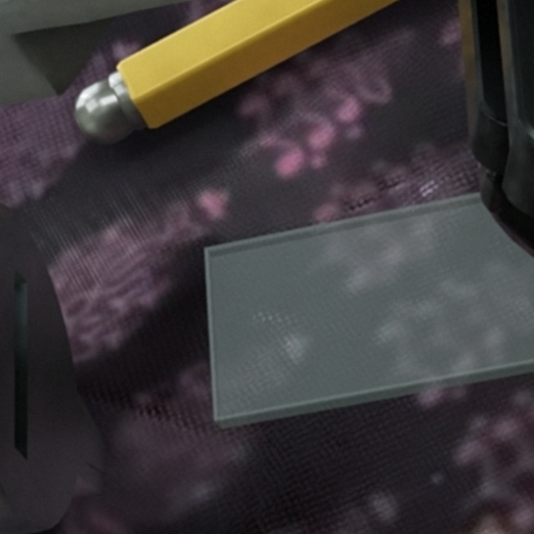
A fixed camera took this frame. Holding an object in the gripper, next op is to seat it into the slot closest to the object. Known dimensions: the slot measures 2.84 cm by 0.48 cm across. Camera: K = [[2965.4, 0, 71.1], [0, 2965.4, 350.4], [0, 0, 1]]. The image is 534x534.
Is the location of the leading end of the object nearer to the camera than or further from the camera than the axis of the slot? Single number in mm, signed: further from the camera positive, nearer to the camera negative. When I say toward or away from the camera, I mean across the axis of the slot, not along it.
3.4
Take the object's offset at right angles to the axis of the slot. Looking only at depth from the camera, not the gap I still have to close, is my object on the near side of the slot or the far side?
It's on the far side.
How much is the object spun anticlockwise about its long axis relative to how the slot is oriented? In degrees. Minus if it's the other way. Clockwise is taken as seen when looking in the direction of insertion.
2
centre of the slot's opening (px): (20, 362)
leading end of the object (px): (212, 337)
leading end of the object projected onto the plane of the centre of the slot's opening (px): (30, 371)
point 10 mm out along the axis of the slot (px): (88, 350)
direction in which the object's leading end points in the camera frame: [-0.94, 0.18, 0.30]
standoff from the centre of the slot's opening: 26.9 mm
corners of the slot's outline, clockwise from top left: (14, 266), (27, 282), (27, 461), (14, 446)
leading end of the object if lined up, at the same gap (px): (203, 328)
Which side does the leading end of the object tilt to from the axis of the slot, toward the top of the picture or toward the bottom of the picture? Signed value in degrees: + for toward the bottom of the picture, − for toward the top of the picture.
0
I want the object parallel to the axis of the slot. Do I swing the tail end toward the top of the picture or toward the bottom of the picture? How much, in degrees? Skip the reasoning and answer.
0°
